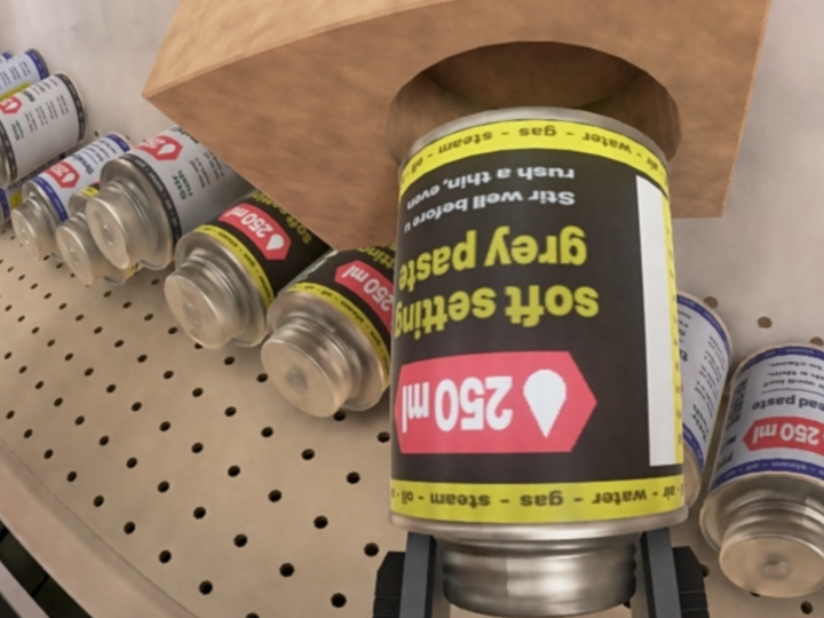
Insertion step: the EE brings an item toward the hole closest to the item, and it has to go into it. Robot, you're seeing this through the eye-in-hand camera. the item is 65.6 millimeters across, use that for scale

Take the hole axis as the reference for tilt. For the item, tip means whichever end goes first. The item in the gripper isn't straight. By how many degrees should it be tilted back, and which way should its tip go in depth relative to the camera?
3°, tip away from the camera
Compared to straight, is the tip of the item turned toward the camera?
Yes
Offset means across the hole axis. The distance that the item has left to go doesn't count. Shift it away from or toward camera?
Toward
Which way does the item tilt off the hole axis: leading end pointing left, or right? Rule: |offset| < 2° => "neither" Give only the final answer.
neither
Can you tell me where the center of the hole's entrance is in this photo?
(532, 142)
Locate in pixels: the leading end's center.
(534, 180)
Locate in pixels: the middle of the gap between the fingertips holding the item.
(539, 560)
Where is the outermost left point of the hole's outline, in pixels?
(386, 148)
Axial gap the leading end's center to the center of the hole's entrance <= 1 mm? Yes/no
No
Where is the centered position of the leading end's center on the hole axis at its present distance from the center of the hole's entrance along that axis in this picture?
(532, 161)
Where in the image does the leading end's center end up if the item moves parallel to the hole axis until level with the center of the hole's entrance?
(534, 162)
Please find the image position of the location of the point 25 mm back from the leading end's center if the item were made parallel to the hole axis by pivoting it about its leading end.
(534, 274)
